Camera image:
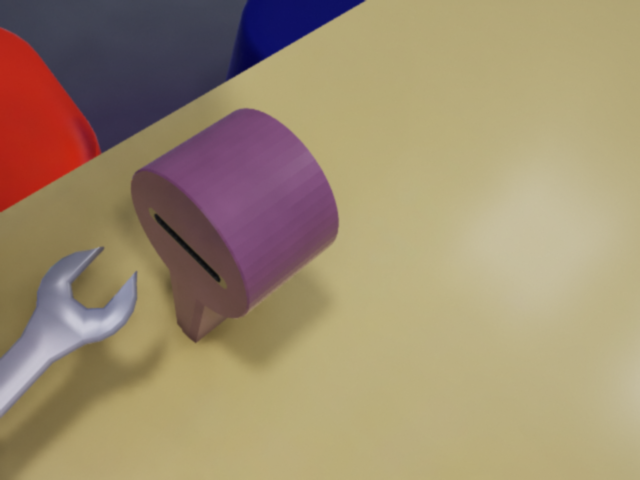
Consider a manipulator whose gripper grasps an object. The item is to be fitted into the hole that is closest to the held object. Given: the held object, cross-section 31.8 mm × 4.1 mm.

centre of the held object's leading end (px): (121, 259)
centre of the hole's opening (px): (186, 247)
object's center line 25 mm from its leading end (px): (67, 316)
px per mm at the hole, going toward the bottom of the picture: 3.1
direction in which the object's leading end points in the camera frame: [0.60, -0.73, 0.34]
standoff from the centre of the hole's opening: 1.5 cm
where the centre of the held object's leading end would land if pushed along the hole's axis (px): (158, 234)
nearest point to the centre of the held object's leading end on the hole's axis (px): (148, 274)
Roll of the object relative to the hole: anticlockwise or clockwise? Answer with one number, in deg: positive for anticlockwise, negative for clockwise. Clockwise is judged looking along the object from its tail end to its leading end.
-1
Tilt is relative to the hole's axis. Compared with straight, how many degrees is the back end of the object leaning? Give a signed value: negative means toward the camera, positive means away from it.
+7°
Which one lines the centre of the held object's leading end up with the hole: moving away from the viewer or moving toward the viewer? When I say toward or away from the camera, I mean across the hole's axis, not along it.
toward
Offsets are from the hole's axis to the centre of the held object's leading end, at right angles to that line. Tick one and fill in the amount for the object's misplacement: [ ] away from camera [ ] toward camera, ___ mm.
Away from camera, 15 mm
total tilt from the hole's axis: 14°
